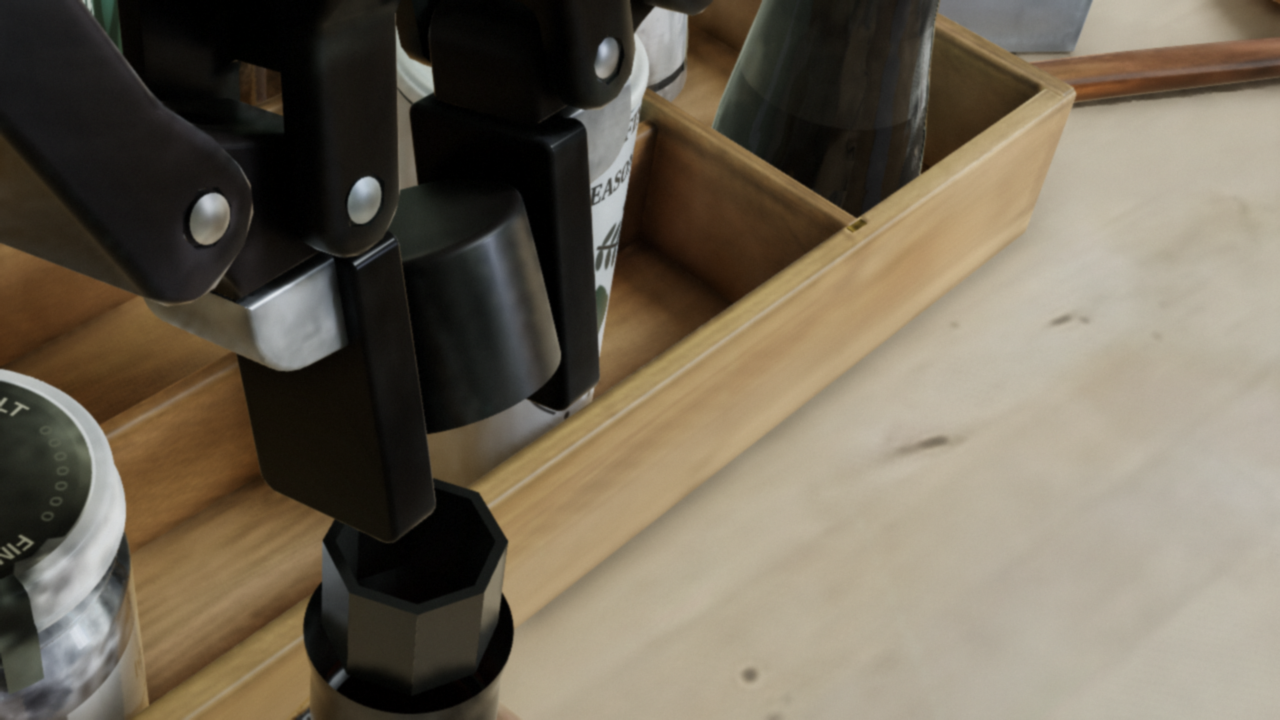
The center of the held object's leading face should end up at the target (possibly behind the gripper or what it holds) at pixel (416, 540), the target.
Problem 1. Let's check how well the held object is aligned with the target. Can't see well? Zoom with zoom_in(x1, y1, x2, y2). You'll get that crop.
zoom_in(210, 70, 840, 700)
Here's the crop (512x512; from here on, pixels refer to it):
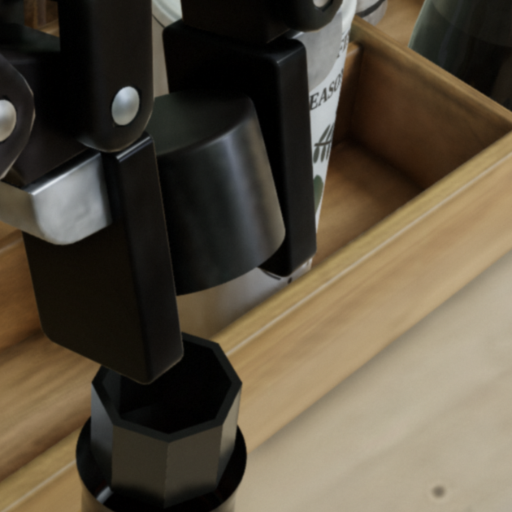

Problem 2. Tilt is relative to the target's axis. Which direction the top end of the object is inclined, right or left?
It is inclined to the left.

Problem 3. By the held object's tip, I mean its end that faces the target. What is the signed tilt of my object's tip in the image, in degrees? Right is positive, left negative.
20°

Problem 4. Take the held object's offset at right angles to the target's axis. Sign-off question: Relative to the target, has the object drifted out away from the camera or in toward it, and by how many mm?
Out away from the camera, 12 mm

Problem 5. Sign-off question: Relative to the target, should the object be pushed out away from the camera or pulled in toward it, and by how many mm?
In toward the camera, 12 mm

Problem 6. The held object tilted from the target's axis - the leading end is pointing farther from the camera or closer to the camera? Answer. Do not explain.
Closer

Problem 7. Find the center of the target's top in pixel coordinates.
(168, 382)

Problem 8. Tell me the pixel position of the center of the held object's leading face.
(198, 252)

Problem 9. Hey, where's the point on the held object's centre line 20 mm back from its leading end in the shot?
(158, 125)

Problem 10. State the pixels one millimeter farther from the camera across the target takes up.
5.3

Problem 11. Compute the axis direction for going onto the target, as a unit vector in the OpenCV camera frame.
[-0.14, 0.72, 0.68]

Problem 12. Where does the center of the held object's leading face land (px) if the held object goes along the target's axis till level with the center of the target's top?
(192, 320)
